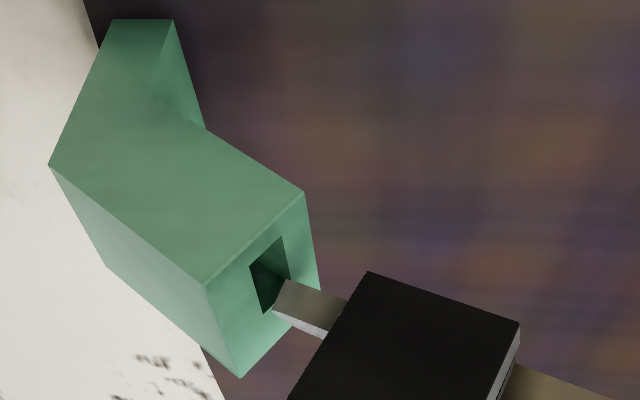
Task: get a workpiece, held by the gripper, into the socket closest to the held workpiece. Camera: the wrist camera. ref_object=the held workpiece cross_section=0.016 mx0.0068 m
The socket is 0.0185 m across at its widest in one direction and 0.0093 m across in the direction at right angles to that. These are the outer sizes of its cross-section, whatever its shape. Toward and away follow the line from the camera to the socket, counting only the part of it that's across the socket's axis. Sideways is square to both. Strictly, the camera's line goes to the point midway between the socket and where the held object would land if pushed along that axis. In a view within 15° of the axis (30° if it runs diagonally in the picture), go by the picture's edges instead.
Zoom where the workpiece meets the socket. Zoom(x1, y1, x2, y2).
zoom(200, 210, 390, 400)
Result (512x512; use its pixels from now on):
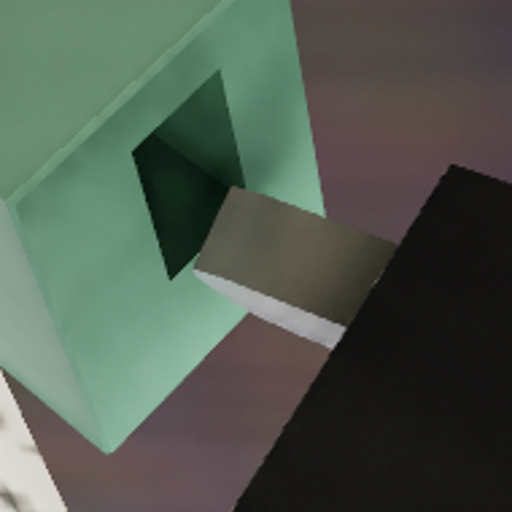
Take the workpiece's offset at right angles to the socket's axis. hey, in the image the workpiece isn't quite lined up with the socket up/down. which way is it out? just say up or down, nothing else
down
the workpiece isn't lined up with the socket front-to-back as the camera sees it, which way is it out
back, away from the camera
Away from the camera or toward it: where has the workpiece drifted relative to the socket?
Away from it
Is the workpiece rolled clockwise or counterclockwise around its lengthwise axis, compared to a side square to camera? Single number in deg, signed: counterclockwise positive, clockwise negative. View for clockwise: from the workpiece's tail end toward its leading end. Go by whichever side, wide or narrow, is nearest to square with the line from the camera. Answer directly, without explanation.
-8
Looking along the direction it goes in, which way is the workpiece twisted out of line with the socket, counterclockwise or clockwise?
It's twisted 19° counterclockwise out of line.
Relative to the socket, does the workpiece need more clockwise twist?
Yes.
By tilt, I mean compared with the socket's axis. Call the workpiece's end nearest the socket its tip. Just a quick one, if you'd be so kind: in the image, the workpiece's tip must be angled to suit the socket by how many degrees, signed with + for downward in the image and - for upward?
-13°
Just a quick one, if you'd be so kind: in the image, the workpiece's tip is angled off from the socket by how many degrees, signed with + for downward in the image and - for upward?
+13°
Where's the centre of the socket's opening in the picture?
(193, 178)
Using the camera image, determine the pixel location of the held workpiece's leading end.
(228, 246)
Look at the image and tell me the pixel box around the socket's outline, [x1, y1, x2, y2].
[131, 67, 249, 282]
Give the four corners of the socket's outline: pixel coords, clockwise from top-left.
(131, 151), (219, 67), (249, 202), (169, 282)
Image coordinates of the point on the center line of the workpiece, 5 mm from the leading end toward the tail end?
(282, 267)
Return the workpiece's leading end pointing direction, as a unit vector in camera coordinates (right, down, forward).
[-0.85, -0.26, 0.46]
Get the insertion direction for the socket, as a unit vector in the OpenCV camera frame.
[-0.75, -0.47, 0.46]
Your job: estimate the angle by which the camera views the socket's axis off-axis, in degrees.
63°
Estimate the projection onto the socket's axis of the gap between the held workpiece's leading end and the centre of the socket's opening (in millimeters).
2.8 mm
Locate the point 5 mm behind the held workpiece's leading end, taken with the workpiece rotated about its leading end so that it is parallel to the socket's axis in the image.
(276, 281)
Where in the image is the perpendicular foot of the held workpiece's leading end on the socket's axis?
(220, 198)
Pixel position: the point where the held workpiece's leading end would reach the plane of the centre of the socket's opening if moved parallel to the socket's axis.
(202, 227)
